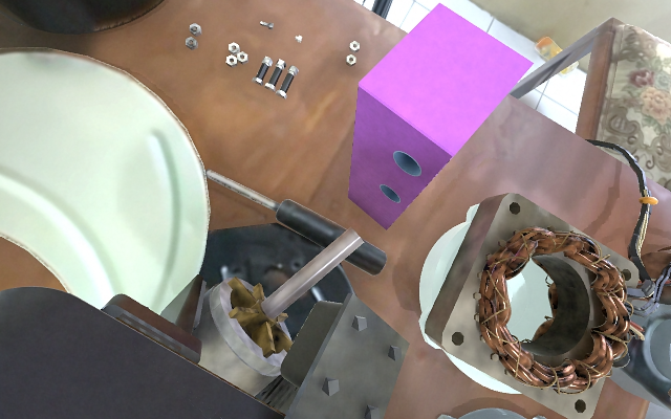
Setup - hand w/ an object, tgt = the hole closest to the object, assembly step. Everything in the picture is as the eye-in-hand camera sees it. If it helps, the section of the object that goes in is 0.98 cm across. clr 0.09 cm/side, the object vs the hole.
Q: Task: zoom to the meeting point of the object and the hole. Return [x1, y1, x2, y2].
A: [300, 180, 440, 320]
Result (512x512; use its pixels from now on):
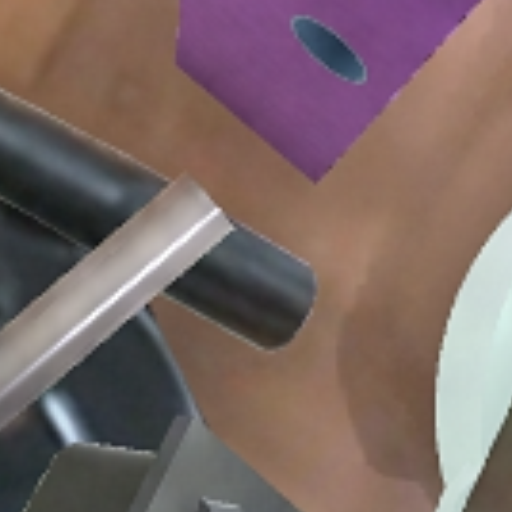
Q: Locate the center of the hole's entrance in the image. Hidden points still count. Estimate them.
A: [328, 49]
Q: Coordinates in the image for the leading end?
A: [210, 199]
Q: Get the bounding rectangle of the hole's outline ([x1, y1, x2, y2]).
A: [294, 18, 364, 80]
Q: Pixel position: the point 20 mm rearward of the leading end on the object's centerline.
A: [96, 297]
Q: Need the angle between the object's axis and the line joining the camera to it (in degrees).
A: 89
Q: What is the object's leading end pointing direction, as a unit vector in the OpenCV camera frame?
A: [0.76, -0.65, 0.01]
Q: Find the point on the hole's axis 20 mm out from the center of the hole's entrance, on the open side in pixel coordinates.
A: [231, 160]
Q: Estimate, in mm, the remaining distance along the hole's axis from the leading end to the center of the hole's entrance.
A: 25 mm
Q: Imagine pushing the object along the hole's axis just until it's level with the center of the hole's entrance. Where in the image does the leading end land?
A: [327, 65]
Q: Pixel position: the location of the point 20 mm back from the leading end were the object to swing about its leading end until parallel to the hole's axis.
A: [110, 313]
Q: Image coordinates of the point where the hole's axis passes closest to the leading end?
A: [206, 187]
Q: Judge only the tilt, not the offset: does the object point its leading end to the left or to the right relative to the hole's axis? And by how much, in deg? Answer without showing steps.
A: 8 degrees right
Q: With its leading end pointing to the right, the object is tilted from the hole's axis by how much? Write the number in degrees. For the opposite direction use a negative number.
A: +8
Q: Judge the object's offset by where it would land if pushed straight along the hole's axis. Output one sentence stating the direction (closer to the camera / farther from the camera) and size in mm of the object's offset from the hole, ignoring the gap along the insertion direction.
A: The object is 5 mm farther from the camera.
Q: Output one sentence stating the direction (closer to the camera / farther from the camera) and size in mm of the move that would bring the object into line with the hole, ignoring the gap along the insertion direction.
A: Move it 5 mm closer to the camera.
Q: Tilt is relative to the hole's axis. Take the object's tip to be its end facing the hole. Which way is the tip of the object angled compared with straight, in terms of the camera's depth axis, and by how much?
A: Toward the camera, 8°
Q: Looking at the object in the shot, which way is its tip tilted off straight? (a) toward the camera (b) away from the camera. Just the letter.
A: a
